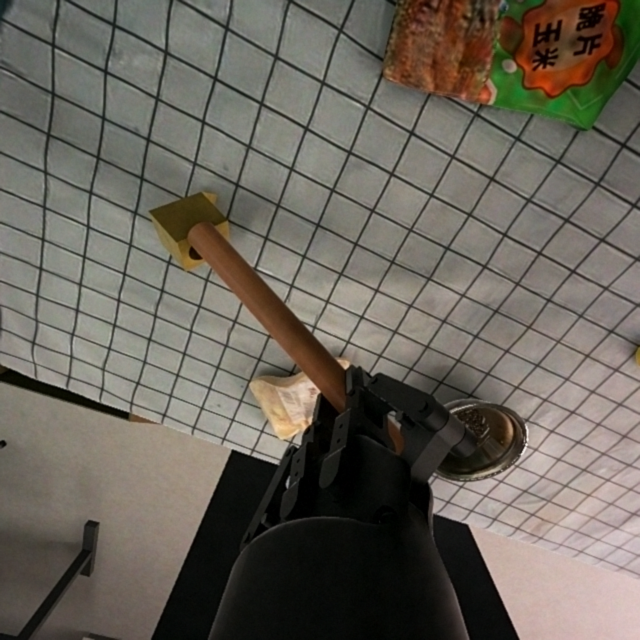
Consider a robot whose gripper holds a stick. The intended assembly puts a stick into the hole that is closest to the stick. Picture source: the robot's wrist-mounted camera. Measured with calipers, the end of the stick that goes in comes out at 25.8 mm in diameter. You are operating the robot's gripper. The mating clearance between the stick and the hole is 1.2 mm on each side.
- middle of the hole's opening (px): [202, 248]
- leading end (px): [201, 233]
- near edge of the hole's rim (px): [195, 241]
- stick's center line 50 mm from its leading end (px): [236, 273]
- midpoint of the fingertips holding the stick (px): [343, 391]
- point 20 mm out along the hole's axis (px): [215, 263]
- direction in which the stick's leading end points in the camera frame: [-0.67, -0.72, 0.15]
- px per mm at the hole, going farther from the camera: 0.7
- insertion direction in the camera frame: [-0.68, -0.72, 0.15]
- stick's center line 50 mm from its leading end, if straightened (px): [237, 273]
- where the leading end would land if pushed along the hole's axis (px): [201, 233]
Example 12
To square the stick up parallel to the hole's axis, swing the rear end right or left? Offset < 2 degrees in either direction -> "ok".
ok
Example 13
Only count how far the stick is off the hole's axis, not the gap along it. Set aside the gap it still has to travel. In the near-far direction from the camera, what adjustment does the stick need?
Move it farther from the camera.
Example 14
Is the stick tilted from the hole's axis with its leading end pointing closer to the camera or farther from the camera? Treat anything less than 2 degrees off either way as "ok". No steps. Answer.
ok
